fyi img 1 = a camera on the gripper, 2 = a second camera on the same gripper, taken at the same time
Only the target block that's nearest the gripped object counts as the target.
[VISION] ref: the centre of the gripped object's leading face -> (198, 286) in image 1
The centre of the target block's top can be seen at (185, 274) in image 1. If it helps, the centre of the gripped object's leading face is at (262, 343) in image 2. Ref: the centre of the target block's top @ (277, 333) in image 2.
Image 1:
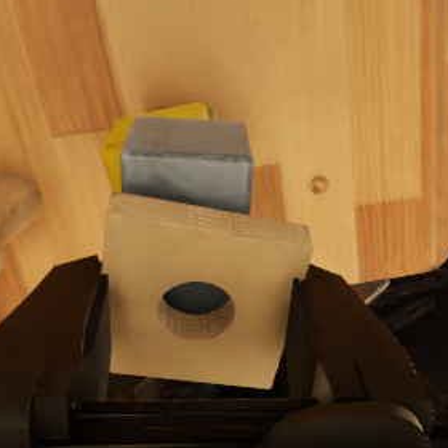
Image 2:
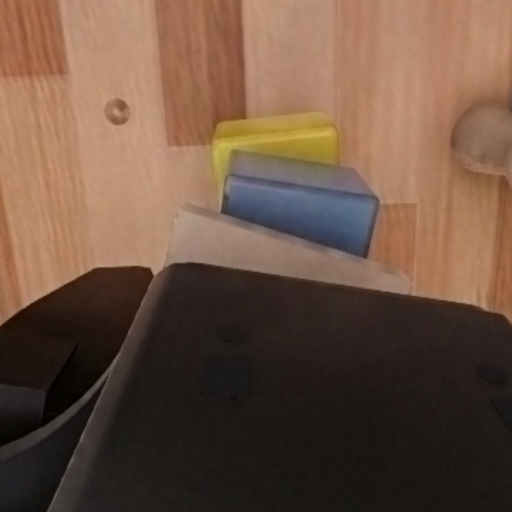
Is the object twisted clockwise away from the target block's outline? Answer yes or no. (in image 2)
Yes
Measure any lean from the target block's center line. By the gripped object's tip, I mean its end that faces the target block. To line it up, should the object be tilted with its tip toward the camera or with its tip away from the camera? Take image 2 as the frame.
Tilt it 7° with its tip toward the camera.
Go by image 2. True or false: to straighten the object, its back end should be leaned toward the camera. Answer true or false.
false
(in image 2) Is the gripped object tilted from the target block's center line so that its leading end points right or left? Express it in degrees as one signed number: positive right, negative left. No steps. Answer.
-1
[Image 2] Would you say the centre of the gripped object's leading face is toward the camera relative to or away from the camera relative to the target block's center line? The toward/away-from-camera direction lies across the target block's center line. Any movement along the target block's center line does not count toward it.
Toward
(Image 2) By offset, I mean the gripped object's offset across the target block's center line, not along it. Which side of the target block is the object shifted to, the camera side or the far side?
The camera side, 0.7 mm.
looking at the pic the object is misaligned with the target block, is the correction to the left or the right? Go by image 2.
to the right
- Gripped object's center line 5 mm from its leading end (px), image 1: (198, 299)
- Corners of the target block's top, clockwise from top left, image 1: (118, 150), (256, 157), (239, 374), (125, 374)
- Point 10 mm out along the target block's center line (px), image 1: (184, 296)
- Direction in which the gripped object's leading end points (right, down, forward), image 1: [-0.10, -0.56, 0.82]
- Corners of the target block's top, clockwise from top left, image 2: (225, 173), (383, 198), (320, 466), (185, 449)
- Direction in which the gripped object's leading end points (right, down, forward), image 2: [-0.03, -0.26, 0.96]
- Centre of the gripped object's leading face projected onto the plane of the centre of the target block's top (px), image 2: (261, 331)
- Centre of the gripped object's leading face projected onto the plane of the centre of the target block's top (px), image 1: (198, 274)
